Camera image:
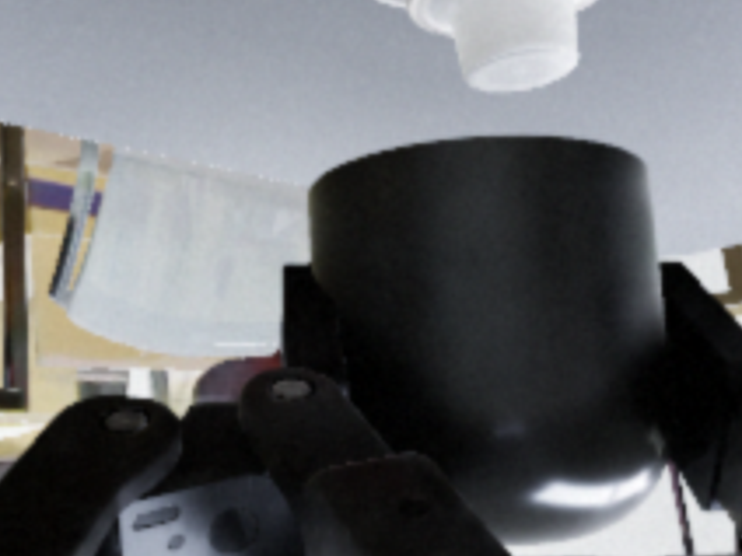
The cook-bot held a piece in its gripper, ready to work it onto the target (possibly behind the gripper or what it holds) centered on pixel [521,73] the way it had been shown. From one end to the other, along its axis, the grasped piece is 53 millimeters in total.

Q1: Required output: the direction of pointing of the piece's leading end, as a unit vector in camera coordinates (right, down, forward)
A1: [-0.02, -0.97, 0.26]
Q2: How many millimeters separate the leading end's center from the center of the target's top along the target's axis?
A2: 16.6 mm
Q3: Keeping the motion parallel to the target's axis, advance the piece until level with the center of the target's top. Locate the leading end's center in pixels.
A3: (459, 90)
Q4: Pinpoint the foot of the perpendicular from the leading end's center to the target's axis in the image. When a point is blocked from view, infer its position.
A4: (537, 175)
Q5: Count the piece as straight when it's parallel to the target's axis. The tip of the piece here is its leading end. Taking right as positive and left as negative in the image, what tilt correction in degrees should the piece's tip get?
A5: -4°
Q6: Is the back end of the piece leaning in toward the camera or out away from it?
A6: toward
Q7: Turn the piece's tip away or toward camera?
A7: toward
